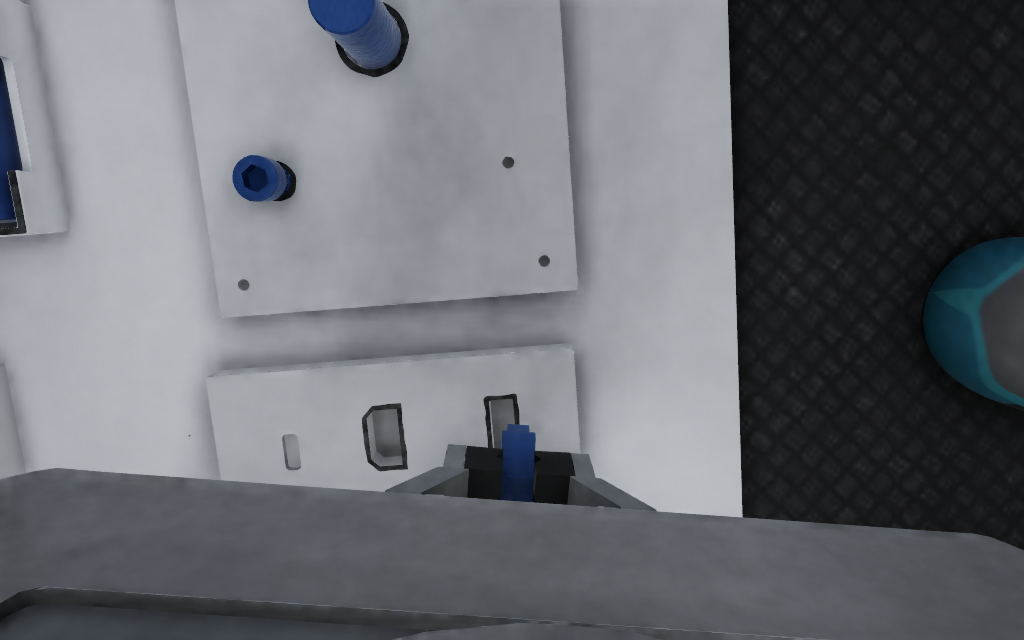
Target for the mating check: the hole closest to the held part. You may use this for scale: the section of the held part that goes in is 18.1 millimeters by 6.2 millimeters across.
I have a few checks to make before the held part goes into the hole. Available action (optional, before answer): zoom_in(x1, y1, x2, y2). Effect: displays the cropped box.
zoom_in(450, 390, 590, 530)
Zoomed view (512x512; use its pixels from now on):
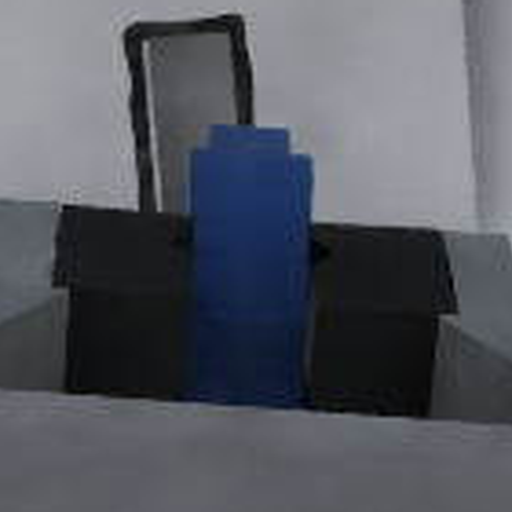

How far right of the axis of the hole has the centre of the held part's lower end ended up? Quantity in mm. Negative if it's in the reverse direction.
4

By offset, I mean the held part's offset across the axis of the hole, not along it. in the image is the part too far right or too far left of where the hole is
too far right

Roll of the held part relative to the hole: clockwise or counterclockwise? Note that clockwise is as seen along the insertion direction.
clockwise

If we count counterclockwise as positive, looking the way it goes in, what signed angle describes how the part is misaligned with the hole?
-8°

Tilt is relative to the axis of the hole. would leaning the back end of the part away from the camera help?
no

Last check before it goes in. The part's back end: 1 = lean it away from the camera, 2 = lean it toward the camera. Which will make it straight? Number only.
2

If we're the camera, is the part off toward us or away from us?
away from us

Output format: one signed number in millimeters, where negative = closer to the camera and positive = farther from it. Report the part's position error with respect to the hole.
2
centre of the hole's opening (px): (194, 145)
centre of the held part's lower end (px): (242, 234)
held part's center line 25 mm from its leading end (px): (241, 380)
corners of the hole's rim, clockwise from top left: (141, 38), (231, 32), (247, 251), (159, 257)
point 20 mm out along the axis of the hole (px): (192, 227)
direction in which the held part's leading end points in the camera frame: [0.01, -0.22, 0.98]
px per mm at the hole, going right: 11.8
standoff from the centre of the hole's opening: 16 mm
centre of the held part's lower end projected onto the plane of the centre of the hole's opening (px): (240, 169)
